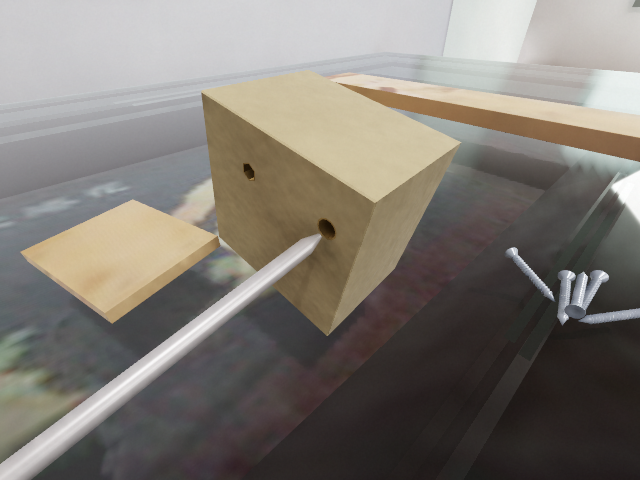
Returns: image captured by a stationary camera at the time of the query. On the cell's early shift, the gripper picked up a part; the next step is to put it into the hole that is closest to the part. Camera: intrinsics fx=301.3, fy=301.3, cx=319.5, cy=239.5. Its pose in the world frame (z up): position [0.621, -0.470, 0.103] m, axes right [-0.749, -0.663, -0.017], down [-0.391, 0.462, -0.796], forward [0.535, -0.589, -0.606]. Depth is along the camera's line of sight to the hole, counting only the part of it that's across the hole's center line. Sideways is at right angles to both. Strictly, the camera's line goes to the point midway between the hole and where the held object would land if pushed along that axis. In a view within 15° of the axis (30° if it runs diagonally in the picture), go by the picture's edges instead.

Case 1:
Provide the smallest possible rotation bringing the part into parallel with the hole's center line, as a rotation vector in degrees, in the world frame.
[4, 0, 0]
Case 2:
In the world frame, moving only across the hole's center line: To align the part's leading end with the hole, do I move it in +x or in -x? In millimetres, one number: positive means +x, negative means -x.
-2.1
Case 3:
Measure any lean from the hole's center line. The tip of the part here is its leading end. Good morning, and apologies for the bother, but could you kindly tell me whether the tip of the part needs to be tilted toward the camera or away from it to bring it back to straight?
Away
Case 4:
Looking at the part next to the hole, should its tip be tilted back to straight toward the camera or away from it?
Its tip should be tilted back away from the camera.
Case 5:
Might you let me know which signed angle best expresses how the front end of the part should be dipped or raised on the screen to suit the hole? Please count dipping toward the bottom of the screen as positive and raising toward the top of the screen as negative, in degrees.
+2.7°
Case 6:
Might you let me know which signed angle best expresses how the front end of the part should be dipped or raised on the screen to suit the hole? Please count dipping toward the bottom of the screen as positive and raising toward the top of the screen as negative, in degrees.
+2.7°
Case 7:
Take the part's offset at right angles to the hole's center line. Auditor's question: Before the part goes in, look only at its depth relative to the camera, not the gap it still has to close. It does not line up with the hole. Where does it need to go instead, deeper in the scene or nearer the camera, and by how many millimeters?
Nearer the camera, 3.6 mm
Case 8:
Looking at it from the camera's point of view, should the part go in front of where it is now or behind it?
front
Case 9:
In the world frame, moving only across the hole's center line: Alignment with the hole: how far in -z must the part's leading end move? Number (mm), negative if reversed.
-3.0
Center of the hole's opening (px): (326,229)
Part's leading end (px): (319,236)
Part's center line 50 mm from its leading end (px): (161,358)
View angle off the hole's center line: 51.7°
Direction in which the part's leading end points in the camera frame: [0.66, -0.52, 0.55]
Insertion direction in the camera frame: [0.66, -0.46, 0.59]
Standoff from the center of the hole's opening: 0.9 mm
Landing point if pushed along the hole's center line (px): (321,234)
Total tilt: 4.0°
